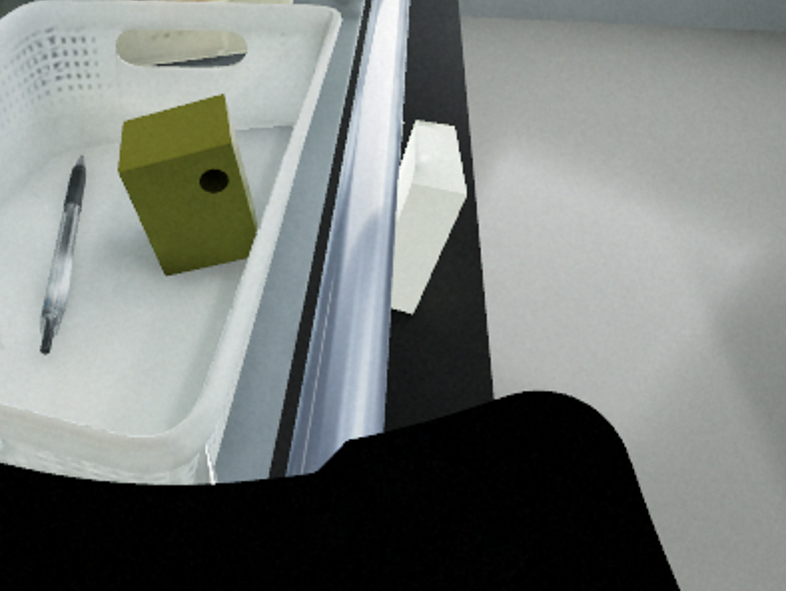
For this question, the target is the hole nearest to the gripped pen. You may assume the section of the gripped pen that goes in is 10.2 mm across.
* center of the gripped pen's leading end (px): (203, 447)
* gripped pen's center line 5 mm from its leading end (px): (204, 467)
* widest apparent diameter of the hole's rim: 30 px
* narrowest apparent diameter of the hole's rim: 24 px
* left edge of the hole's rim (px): (199, 182)
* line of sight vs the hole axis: 36°
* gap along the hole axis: 116.0 mm
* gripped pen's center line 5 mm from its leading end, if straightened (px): (204, 467)
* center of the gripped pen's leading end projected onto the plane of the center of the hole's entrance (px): (190, 168)
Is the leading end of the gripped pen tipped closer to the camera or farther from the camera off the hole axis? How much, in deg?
Can't tell exactly from this view: somewhere between 20° closer and 11° farther. A closer look or another angle would help.
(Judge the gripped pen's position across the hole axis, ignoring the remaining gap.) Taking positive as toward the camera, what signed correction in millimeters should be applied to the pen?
-6.8 mm
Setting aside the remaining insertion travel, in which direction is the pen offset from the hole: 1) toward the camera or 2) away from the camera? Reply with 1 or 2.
1
